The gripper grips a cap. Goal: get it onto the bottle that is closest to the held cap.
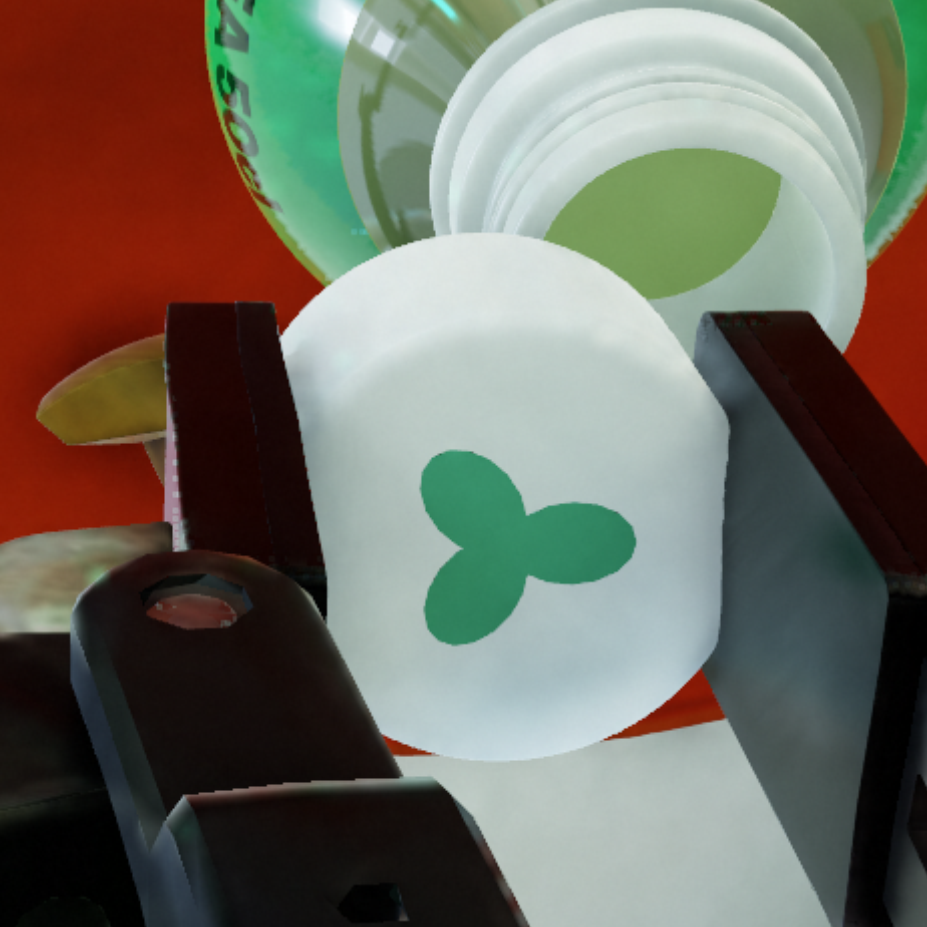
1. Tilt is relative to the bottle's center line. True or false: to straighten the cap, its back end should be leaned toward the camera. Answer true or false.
false

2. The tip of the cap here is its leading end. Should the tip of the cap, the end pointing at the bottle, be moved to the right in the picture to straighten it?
Yes

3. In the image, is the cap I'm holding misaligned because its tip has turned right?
No

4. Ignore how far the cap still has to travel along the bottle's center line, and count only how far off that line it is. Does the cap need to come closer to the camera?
Yes.

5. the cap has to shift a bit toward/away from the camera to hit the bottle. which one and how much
toward, 1.0 mm

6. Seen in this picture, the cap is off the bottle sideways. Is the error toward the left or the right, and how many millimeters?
Toward the left, 16.5 mm

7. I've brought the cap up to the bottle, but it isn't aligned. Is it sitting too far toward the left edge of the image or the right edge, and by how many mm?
The left edge, 16.5 mm
